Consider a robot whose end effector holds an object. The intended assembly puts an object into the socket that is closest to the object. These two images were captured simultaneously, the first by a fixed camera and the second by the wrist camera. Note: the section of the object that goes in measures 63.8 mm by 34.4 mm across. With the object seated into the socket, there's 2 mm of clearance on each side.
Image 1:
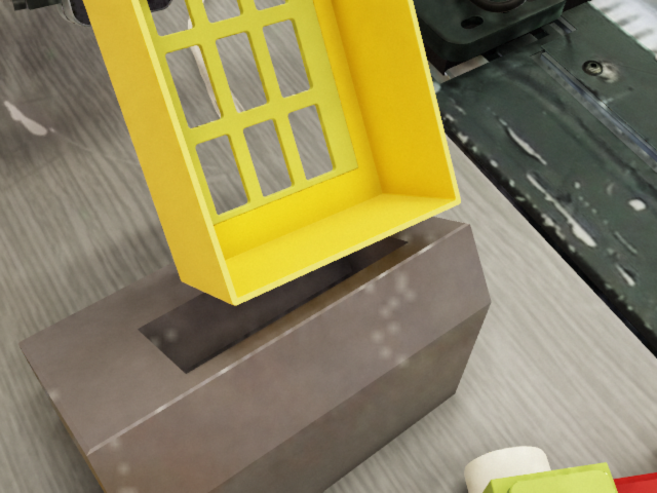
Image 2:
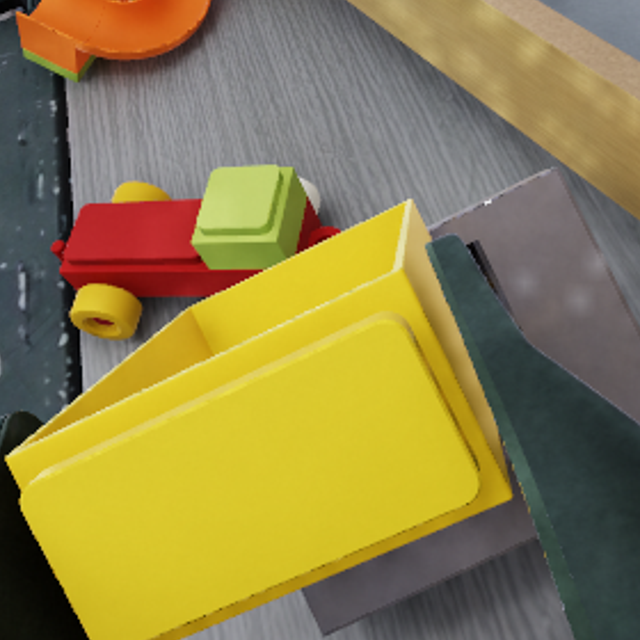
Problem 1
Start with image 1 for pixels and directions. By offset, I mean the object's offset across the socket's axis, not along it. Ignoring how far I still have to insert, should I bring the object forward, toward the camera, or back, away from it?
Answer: I should bring it back.
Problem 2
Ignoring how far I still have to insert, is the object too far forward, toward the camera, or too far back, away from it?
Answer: It's too far forward.
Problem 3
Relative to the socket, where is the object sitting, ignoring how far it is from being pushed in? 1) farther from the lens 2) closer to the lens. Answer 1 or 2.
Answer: 2
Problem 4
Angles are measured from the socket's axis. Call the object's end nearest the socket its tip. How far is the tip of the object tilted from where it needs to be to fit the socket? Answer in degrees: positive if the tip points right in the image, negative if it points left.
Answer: -3°
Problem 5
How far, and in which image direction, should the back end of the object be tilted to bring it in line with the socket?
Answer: 3° to the left
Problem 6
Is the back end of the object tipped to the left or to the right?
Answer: right
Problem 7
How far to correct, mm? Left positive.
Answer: 15.7 mm
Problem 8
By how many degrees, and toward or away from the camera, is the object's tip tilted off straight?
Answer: 6 degrees, toward the camera.
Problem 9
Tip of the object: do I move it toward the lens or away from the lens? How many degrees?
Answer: Away from the lens, 6°
